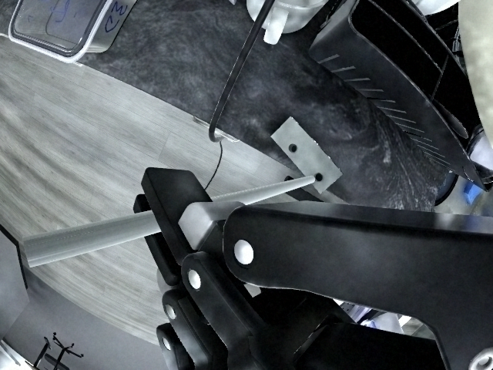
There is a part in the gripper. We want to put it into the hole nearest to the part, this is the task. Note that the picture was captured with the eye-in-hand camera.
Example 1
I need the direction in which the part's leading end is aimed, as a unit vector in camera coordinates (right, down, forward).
[0.54, -0.10, 0.84]
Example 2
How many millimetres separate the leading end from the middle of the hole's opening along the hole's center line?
Hard to tell from nearly end-on: roughly 0 to 20 mm. A look from the side would help.
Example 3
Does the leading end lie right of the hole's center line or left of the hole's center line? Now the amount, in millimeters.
Left, 6.5 mm
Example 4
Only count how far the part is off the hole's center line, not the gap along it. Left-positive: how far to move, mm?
-6.5 mm
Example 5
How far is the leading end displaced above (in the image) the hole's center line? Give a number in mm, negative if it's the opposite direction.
-2.0
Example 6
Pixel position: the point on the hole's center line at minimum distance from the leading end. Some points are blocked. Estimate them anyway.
[317, 177]
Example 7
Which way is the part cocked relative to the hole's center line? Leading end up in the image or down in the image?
Up
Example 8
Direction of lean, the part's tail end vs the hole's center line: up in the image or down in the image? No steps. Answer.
Down
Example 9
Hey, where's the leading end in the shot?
[311, 179]
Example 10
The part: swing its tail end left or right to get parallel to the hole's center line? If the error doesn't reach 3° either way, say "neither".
Right
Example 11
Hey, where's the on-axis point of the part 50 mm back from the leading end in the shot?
[295, 183]
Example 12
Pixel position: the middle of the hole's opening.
[318, 177]
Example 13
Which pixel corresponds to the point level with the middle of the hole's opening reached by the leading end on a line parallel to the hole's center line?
[312, 179]
